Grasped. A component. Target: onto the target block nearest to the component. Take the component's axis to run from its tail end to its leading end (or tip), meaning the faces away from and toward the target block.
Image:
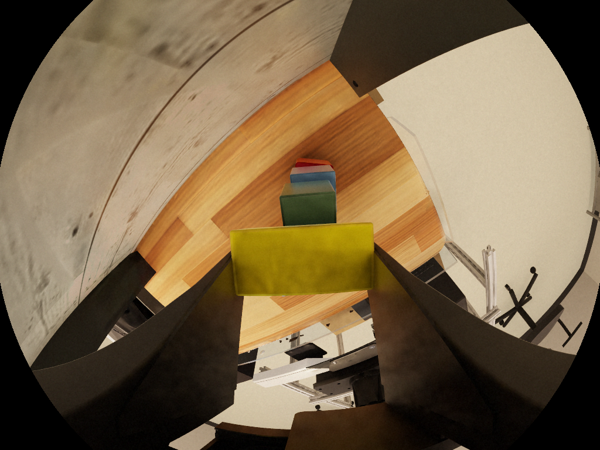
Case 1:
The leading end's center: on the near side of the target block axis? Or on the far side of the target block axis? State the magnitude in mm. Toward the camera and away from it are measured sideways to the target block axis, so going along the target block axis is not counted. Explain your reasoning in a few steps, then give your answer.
Leading end at (303, 251), target block at (309, 220)
Gap along the axis ≈ 6.9 mm
Pushed straight on, it lands at (303, 245)
Its miss has a component of 25.1 px to the far side
Scale that way ≈ 1.64 px/mm
Offset = 25.1 / 1.64 = 15.3 mm
Final answer: far side, 15.3 mm
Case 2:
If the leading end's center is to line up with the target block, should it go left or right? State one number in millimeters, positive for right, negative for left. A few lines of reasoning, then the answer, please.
Leading end at (303, 251), target block at (309, 220)
Gap along the axis ≈ 6.9 mm
Pushed straight on, it lands at (303, 245)
Its miss has a component of 6.5 px left
Scale that way ≈ 1.83 px/mm
Offset = 6.5 / 1.83 = 3.6 mm
Final answer: +3.6
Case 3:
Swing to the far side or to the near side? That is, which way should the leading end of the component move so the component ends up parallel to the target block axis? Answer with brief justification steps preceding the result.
If it were straight, the component would be seen about 32° from end-on
It's seen about 8° from end-on
Its tail end leans 32 - 8 = 24° to the near side, so its leading end points to the far side
Final answer: near side
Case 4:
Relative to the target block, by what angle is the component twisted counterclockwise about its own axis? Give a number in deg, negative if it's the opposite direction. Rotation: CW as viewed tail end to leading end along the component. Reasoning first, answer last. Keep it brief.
Across its leading end, its midline runs from (249, 254) to (358, 248)
Matched to the target block, that would run from (249, 255) to (358, 246)
So it's rolled about 2° clockwise
Final answer: -2
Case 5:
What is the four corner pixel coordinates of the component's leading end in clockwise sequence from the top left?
(247, 228), (357, 221), (359, 274), (251, 279)
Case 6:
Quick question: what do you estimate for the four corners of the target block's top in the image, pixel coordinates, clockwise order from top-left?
(279, 196), (335, 191), (337, 241), (286, 245)
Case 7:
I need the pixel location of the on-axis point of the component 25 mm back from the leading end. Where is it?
(302, 260)
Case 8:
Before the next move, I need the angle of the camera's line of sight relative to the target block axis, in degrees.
23 deg
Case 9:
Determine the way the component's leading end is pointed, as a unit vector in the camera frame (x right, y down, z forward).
[0.03, -0.02, 1.00]
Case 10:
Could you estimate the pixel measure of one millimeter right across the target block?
1.9
